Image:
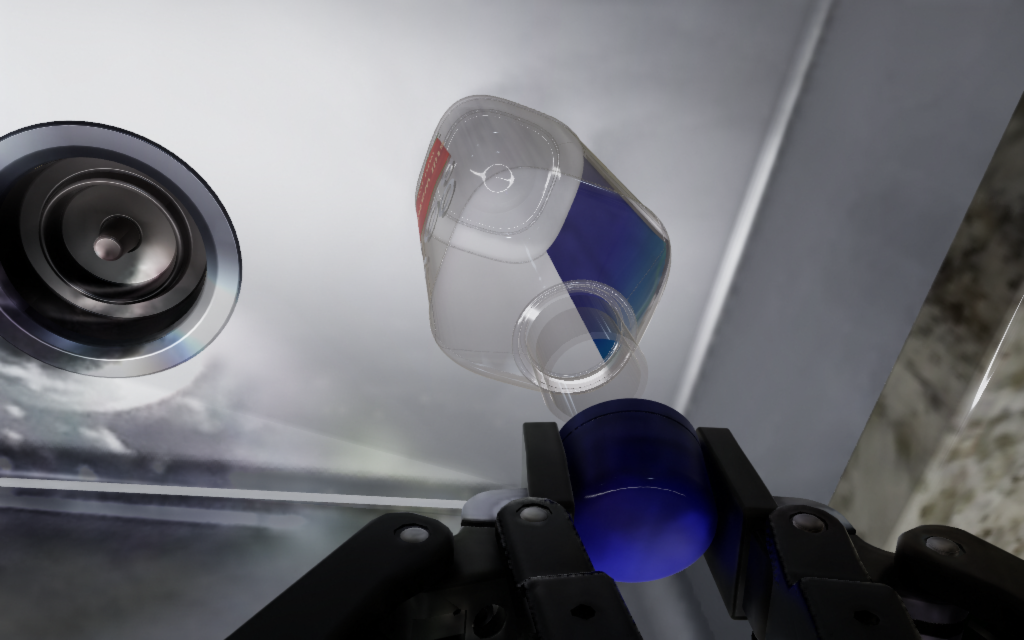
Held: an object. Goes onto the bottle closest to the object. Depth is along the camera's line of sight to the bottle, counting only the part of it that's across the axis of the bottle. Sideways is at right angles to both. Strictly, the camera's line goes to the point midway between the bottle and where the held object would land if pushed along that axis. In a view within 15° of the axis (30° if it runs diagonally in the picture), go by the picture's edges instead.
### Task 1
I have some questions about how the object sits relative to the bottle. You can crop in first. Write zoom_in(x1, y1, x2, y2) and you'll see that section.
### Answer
zoom_in(420, 220, 790, 590)
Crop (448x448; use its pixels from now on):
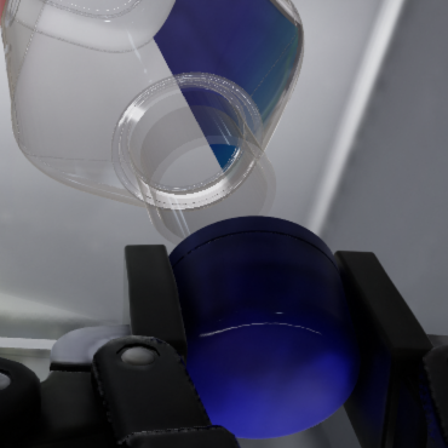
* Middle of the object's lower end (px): [247, 284]
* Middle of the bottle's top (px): [211, 194]
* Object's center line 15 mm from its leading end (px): [258, 349]
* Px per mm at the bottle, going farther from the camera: 4.4
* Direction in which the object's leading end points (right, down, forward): [0.00, -0.55, 0.83]
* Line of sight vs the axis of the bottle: 33.6 degrees
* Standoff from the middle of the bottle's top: 20.5 mm
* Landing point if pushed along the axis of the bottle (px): [218, 222]

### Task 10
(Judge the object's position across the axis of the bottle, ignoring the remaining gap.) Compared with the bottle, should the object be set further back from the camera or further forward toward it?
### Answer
Further forward

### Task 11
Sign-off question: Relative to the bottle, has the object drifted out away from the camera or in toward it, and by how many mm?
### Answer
Out away from the camera, 6.4 mm

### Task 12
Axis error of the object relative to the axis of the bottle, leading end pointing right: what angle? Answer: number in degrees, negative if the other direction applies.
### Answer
+11.0

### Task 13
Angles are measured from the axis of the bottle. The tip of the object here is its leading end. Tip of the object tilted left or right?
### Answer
Right

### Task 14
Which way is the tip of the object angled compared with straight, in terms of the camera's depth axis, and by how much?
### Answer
Toward the camera, 3.4°

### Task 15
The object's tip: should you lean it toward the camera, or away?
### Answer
away
